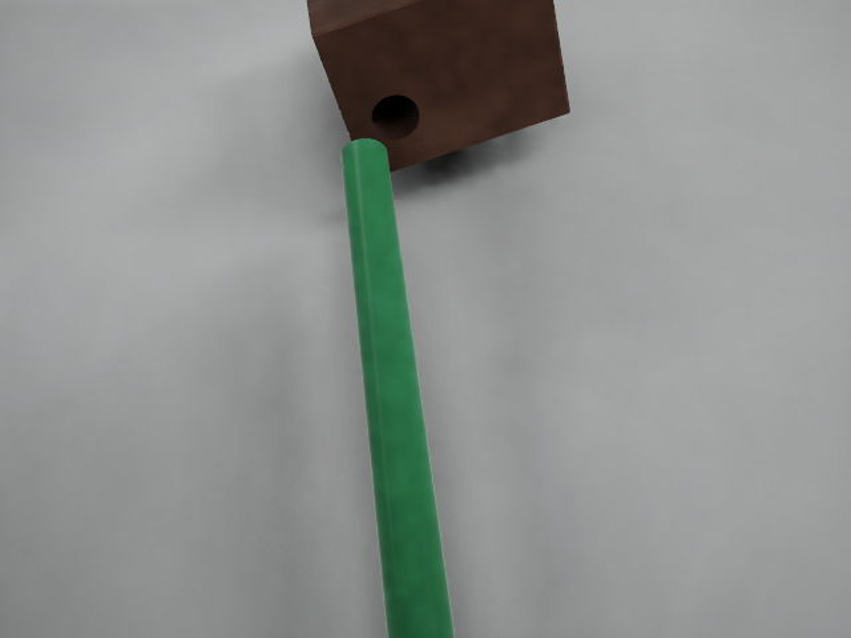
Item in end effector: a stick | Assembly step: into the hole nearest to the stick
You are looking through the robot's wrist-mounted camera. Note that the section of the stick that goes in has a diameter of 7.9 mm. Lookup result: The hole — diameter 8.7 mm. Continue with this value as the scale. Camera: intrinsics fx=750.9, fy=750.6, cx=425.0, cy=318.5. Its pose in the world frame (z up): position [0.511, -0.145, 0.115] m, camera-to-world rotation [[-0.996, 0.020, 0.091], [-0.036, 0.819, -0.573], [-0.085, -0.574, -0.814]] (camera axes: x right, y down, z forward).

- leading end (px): [364, 155]
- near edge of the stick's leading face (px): [358, 139]
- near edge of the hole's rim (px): [390, 95]
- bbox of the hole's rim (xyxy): [371, 94, 419, 139]
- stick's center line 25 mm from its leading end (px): [379, 277]
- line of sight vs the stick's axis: 46°
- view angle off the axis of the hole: 26°
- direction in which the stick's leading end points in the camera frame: [-0.13, -0.85, 0.51]
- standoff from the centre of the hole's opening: 12 mm
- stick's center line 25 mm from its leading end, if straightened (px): [382, 238]
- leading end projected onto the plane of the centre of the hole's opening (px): [357, 122]

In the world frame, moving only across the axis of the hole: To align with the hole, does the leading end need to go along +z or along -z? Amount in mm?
0 mm

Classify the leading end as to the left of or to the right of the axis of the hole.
left

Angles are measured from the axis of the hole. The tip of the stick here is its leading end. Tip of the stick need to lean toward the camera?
No

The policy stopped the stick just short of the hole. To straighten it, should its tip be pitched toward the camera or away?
Its tip should be pitched away from the camera.

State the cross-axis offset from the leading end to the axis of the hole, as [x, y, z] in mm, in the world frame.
[-6.8, -1.5, -0.4]

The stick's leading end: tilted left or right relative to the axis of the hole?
right

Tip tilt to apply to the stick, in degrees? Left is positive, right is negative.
+5°

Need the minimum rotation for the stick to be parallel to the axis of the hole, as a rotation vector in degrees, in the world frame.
[18, 3, 4]

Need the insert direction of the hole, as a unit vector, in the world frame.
[0.22, -0.95, -0.23]
